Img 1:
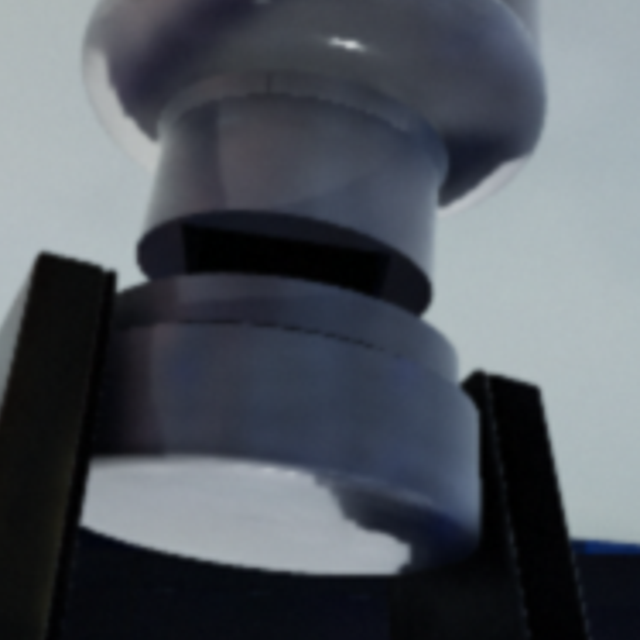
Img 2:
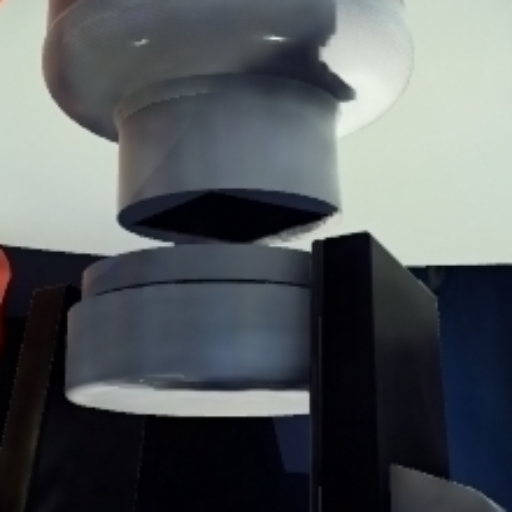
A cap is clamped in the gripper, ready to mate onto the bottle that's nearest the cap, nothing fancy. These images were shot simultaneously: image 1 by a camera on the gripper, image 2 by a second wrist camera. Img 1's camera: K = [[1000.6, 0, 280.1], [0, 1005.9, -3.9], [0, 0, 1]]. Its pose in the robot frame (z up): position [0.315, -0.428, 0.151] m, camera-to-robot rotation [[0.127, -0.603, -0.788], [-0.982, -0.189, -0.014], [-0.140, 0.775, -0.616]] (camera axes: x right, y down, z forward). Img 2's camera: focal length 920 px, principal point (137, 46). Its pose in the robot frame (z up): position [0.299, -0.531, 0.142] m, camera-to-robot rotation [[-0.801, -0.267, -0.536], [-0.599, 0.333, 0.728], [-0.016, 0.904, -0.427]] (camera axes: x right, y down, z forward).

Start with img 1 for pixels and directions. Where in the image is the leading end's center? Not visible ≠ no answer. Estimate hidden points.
(273, 352)
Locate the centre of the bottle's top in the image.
(282, 281)
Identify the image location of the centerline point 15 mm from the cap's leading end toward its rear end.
(255, 519)
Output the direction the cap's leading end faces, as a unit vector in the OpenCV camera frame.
[0.11, -0.77, 0.63]
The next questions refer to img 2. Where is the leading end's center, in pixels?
(215, 279)
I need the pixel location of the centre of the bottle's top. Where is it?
(228, 220)
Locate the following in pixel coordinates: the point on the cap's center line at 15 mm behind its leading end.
(219, 396)
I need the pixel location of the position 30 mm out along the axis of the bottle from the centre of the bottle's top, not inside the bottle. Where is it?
(234, 452)
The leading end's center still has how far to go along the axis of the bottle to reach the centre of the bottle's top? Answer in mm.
8 mm
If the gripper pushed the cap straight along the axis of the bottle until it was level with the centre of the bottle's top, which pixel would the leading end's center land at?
(214, 217)
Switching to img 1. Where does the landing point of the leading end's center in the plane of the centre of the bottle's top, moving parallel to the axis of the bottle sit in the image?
(285, 271)
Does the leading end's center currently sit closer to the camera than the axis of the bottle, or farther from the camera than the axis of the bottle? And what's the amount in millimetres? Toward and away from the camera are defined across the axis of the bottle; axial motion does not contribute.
closer, 3 mm
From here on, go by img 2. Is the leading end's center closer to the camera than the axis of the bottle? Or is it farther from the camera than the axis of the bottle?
closer
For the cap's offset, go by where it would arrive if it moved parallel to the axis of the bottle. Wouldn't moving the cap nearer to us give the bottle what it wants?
No
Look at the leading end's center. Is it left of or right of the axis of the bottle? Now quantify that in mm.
left, 2 mm
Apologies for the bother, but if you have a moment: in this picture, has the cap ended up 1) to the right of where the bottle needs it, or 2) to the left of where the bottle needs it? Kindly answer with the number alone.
2
